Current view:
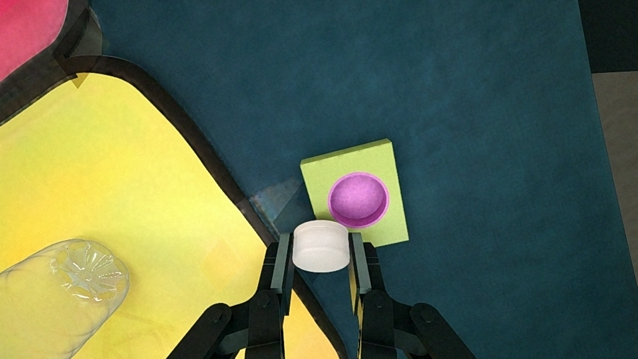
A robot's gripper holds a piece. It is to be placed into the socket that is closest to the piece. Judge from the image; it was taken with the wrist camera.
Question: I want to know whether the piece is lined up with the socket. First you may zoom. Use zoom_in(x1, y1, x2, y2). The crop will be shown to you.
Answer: zoom_in(210, 100, 410, 300)
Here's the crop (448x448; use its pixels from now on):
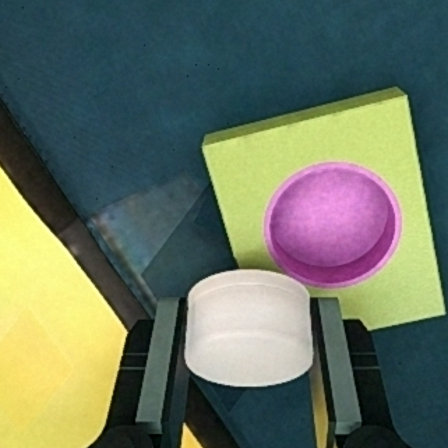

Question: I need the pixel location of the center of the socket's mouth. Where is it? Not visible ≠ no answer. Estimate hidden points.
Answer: (332, 227)

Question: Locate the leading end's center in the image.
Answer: (248, 301)

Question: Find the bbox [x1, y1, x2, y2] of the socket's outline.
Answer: [269, 167, 395, 283]

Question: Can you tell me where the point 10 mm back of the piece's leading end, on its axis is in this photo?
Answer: (249, 337)

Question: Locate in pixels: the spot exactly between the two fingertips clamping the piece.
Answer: (248, 340)

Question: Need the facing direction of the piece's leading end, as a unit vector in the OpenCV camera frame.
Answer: [0.00, -0.77, 0.64]

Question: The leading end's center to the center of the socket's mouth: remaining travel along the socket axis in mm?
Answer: 14.0 mm

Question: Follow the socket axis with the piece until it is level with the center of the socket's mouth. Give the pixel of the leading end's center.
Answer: (249, 275)

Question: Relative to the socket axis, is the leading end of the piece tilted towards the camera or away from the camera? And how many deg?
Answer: 31° towards

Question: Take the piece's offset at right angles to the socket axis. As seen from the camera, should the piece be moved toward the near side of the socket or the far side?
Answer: near

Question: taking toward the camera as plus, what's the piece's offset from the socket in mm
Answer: -11.9 mm

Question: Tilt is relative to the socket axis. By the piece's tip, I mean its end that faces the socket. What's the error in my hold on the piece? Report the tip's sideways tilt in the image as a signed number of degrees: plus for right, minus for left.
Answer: 3°
